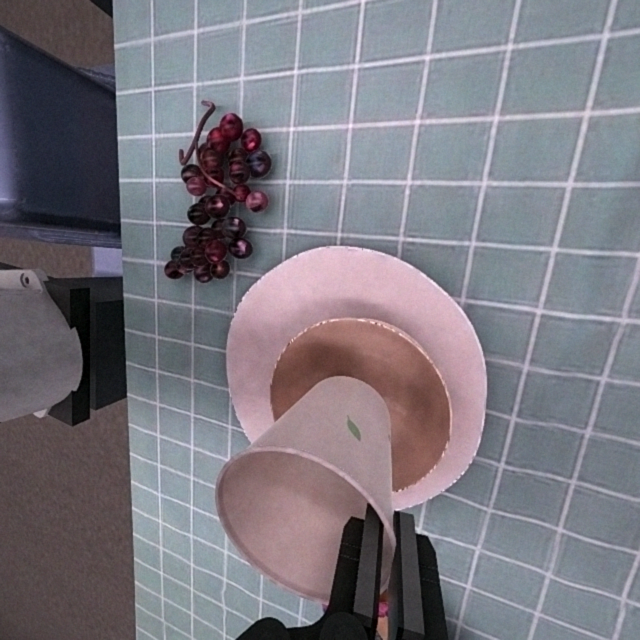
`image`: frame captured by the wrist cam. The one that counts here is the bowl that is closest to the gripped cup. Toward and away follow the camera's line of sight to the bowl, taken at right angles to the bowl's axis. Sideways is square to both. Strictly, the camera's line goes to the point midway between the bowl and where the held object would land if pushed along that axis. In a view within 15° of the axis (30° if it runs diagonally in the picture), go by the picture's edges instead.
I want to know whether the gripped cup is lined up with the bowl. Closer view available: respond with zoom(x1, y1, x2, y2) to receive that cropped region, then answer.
zoom(210, 230, 570, 590)
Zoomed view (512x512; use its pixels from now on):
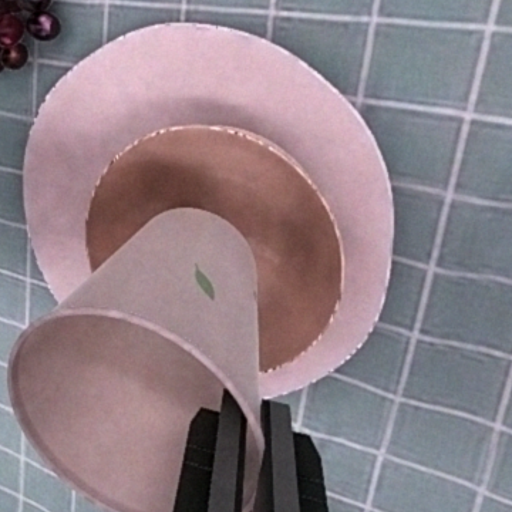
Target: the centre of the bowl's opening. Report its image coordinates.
(201, 255)
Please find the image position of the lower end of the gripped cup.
(195, 260)
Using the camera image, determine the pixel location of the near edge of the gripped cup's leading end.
(221, 215)
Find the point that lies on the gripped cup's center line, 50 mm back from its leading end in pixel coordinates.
(157, 348)
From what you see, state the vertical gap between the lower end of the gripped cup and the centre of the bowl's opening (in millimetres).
7 mm
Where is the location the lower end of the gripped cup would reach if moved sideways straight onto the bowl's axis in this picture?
(197, 262)
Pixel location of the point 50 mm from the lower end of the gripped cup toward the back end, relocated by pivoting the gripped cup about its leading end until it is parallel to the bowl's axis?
(154, 330)
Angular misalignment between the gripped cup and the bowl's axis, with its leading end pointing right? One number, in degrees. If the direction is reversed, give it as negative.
-4
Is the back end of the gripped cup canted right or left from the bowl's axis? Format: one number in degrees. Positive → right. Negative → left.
4
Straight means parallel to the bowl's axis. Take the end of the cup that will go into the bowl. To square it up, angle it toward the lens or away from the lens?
Away from the lens
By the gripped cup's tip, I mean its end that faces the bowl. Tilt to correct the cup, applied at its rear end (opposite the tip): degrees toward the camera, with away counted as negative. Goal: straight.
6°
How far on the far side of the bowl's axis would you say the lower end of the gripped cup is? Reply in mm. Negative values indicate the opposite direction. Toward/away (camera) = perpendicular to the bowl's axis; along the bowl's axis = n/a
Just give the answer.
0
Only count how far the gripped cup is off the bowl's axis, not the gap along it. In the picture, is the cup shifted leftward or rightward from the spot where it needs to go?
It's shifted leftward.
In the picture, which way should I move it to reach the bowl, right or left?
right
